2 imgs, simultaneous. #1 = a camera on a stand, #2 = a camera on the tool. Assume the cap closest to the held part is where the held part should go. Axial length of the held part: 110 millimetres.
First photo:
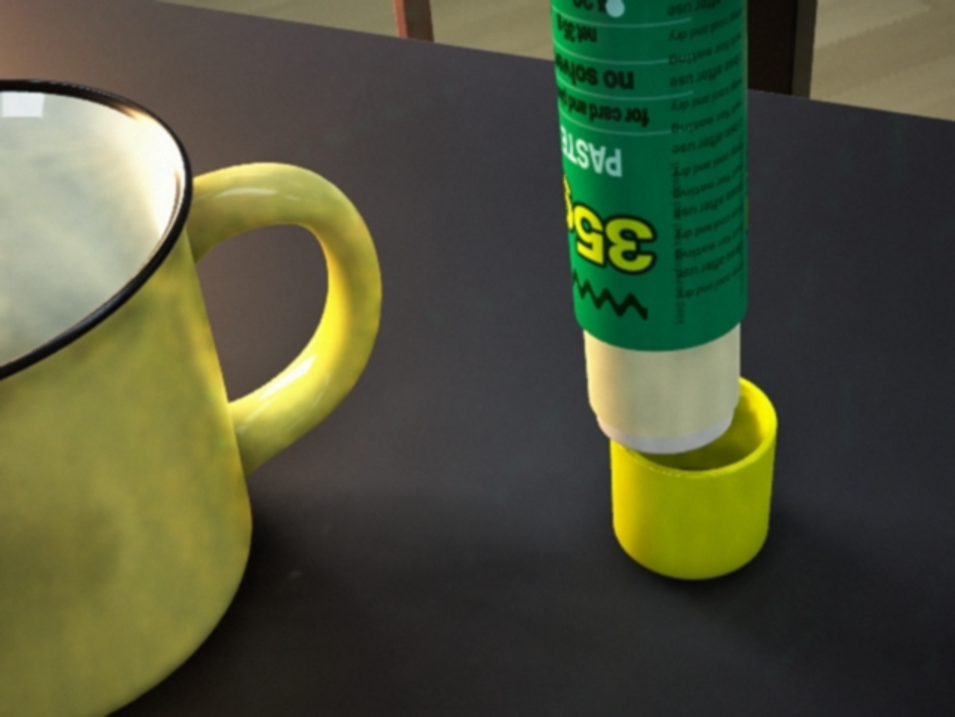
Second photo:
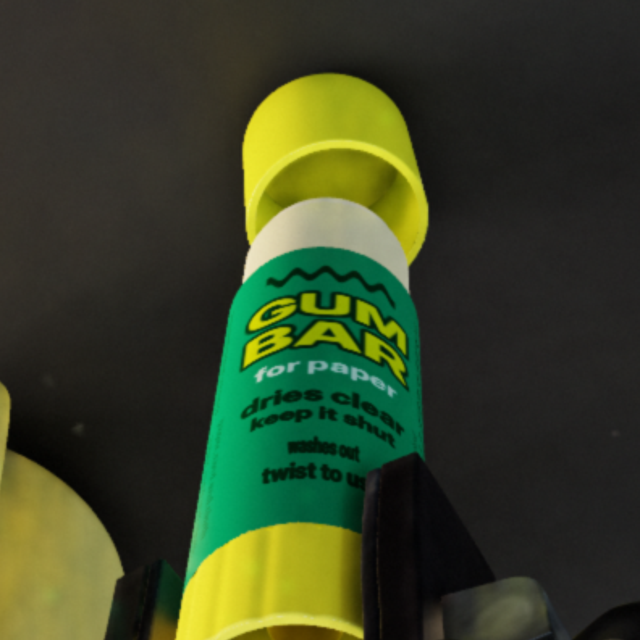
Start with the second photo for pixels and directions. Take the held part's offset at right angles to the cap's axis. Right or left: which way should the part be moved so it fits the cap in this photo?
right
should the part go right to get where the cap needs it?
yes
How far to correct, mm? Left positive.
-2.6 mm
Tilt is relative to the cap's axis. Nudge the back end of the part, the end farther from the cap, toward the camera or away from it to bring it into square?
Away from it
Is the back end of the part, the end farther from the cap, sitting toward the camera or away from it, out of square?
Toward the camera
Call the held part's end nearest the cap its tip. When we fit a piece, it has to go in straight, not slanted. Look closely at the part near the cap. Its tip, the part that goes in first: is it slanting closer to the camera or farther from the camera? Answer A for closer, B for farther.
B
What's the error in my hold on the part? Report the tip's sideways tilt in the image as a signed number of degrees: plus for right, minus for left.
5.1°
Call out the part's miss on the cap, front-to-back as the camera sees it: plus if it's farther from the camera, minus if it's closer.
+5.3 mm
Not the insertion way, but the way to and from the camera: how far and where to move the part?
5.3 mm closer to the camera
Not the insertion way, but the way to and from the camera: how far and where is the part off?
5.3 mm too far from the camera
